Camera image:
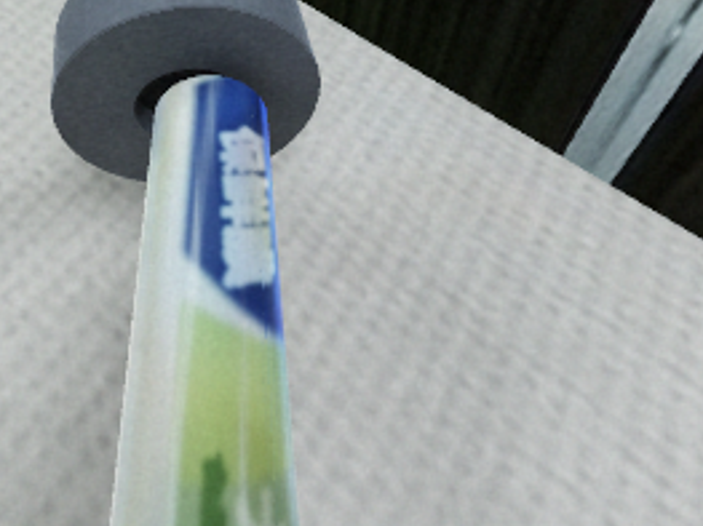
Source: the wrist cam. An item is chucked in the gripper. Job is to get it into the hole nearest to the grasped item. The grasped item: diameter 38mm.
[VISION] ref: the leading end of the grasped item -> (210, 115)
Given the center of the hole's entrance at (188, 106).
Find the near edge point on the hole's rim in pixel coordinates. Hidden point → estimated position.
(182, 69)
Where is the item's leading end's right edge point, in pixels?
(266, 112)
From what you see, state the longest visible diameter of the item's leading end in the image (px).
111
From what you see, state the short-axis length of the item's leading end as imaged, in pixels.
82
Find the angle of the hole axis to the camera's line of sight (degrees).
50
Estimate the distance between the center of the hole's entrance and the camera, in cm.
24.9 cm
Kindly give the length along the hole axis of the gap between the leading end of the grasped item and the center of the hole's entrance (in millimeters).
9.1
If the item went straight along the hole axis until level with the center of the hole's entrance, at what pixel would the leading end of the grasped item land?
(207, 95)
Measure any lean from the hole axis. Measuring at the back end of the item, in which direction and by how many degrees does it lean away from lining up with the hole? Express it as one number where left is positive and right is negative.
+7°
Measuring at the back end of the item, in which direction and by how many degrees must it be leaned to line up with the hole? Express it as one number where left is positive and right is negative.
-7°
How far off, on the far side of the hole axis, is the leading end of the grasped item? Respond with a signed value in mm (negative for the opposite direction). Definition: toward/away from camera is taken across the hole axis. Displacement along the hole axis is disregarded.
-4.5
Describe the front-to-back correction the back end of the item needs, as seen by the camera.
Leaning away from the camera
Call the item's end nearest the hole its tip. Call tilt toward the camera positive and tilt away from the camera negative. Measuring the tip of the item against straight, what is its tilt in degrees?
-8°
